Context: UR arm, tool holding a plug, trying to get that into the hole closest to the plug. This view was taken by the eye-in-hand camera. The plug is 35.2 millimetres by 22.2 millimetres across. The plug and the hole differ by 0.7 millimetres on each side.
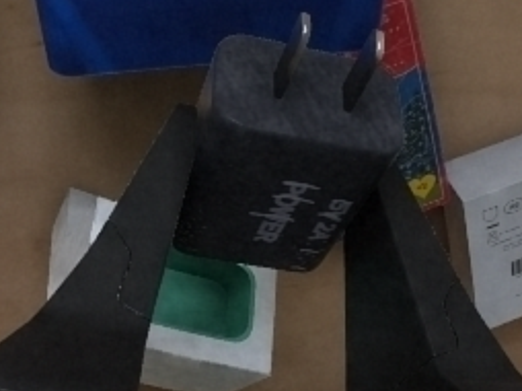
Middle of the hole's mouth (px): (192, 290)
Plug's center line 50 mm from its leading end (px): (320, 74)
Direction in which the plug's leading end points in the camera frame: [-0.27, 0.65, 0.71]
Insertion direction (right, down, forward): [-0.45, 0.52, 0.72]
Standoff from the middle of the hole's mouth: 56.1 mm
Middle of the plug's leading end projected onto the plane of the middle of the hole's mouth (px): (156, 298)
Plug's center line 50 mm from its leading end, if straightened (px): (373, 111)
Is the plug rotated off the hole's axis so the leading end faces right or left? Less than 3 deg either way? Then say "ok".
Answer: Right
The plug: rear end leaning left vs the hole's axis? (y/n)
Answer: Yes
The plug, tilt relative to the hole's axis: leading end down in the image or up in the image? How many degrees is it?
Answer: Down, 6 deg
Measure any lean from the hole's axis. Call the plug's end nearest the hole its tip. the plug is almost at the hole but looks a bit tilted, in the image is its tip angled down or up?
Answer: its tip is angled down.
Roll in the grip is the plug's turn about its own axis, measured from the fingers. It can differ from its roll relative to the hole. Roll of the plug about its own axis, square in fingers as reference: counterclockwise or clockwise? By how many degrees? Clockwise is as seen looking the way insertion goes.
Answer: Counterclockwise, 1 deg
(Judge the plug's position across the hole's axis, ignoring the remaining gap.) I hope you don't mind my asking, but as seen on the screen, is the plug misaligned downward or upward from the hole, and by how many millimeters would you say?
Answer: Downward, 4.4 mm
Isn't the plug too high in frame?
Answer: No
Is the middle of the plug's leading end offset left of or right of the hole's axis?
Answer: Left
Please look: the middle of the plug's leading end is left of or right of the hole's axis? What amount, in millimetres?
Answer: Left, 10.8 mm
